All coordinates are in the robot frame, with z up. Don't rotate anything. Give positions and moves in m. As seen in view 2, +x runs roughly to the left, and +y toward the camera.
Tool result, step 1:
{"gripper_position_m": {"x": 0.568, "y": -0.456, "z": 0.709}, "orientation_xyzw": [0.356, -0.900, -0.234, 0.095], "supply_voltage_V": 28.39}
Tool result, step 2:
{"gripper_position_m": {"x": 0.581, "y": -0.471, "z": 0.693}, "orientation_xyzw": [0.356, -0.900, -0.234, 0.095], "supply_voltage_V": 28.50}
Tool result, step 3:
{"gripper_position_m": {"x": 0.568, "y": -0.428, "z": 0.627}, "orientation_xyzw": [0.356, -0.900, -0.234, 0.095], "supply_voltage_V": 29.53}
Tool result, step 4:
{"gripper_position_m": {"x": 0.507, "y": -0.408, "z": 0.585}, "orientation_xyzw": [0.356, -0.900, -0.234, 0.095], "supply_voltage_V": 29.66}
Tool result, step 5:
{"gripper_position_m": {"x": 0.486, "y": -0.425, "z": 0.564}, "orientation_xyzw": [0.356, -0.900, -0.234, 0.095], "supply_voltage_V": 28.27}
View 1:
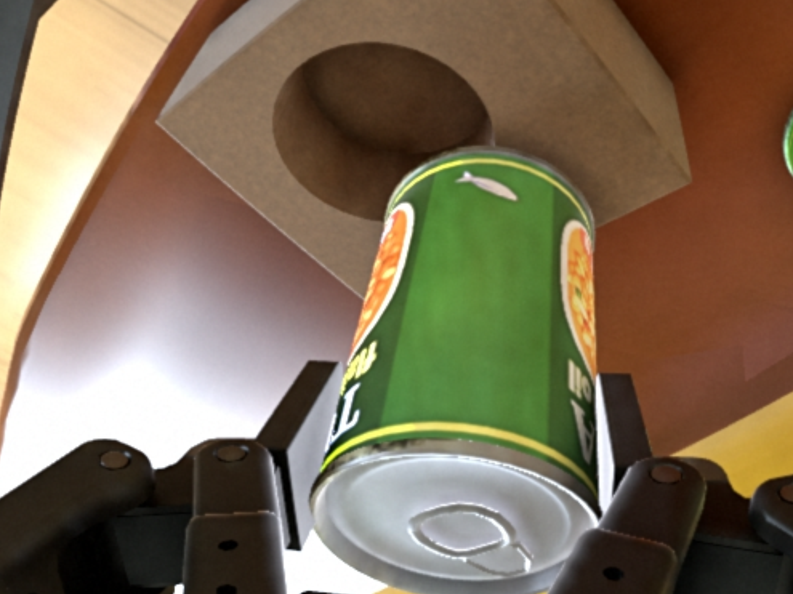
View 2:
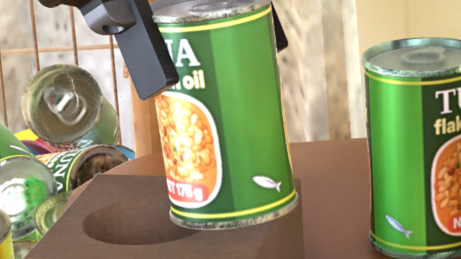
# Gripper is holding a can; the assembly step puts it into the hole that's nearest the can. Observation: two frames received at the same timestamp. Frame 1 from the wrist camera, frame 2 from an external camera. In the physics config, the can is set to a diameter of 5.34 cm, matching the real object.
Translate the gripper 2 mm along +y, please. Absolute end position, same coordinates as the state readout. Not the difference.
{"x": 0.486, "y": -0.423, "z": 0.564}

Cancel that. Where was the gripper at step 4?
{"x": 0.507, "y": -0.408, "z": 0.585}

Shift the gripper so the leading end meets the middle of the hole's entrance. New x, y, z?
{"x": 0.523, "y": -0.426, "z": 0.560}
